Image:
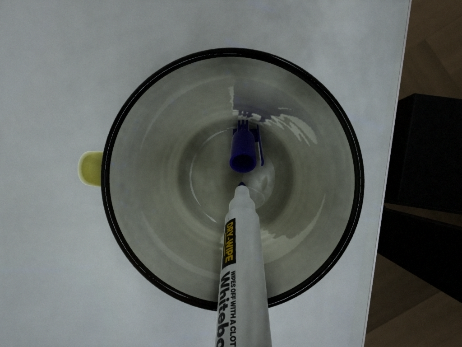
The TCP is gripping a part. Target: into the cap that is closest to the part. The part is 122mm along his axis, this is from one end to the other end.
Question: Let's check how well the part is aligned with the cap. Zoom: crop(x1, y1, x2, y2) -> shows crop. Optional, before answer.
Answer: crop(180, 110, 300, 230)
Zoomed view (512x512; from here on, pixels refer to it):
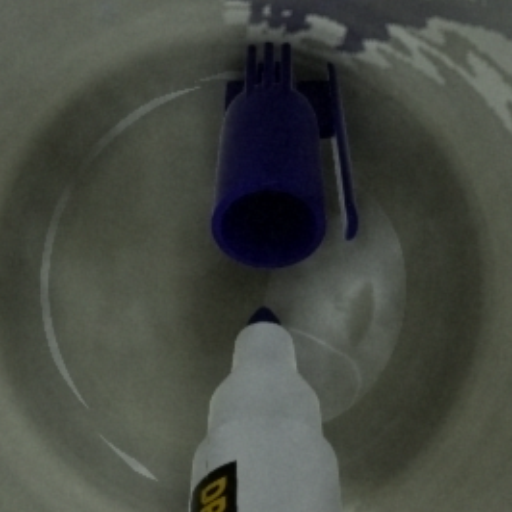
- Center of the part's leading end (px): x=263, y=310
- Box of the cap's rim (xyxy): [220, 190, 317, 263]
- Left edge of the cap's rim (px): x=220, y=227
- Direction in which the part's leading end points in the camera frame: [0.04, -0.54, 0.84]
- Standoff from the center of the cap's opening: 10.7 mm
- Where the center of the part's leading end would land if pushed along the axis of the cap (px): x=264, y=255
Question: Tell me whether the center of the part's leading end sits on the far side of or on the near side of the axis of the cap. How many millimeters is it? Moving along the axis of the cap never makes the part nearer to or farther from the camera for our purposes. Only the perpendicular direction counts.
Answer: 5.1 mm to the far side
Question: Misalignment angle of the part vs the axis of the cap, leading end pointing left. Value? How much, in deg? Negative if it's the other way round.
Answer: 1
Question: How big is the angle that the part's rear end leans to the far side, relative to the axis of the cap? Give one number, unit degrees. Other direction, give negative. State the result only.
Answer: -11
